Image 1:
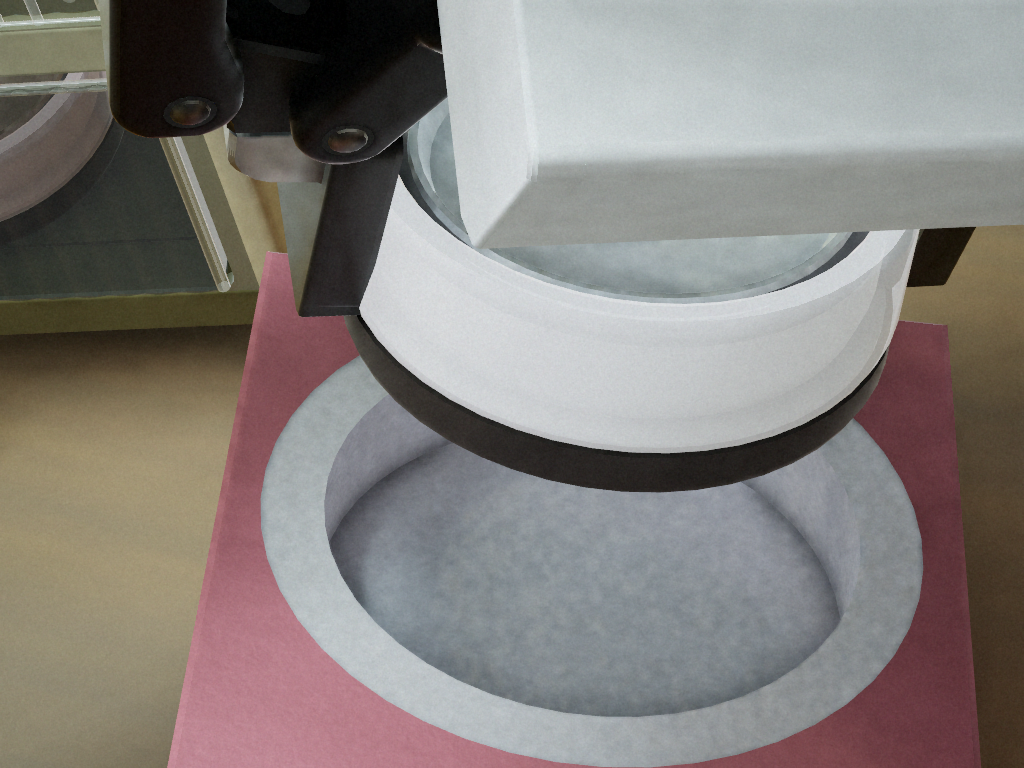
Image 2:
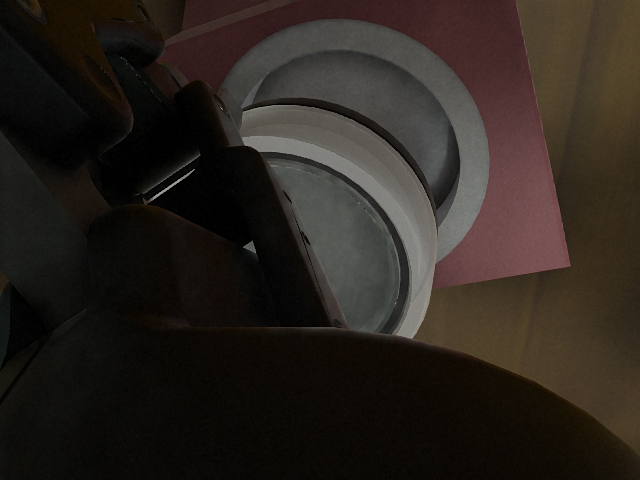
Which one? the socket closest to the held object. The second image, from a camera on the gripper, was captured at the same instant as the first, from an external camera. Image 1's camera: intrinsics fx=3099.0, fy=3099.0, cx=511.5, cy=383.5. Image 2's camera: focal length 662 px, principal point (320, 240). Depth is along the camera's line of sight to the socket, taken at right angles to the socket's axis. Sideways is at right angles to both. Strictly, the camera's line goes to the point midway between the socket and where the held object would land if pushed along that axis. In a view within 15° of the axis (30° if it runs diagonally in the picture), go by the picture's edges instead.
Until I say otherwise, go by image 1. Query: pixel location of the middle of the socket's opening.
(593, 518)
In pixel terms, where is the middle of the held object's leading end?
(613, 310)
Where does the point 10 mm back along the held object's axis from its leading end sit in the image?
(622, 249)
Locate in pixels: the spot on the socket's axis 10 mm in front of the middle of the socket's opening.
(601, 463)
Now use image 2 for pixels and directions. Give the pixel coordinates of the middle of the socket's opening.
(341, 166)
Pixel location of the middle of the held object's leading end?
(307, 221)
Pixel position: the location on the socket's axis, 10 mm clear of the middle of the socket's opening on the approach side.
(335, 179)
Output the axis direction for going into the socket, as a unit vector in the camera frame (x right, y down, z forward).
[0.22, -0.49, 0.84]
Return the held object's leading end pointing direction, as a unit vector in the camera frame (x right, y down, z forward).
[0.23, -0.48, 0.84]
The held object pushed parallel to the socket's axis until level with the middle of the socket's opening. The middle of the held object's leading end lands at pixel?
(332, 172)
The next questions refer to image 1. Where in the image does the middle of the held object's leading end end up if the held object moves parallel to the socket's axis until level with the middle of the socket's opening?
(585, 499)
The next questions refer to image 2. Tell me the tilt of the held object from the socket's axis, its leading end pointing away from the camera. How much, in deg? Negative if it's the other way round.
0
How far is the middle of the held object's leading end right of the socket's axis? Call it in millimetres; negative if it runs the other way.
-1.8
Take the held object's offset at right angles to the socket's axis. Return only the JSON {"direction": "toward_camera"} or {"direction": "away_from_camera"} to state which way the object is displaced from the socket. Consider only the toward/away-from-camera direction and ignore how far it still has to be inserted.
{"direction": "away_from_camera"}
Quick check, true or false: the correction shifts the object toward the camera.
True
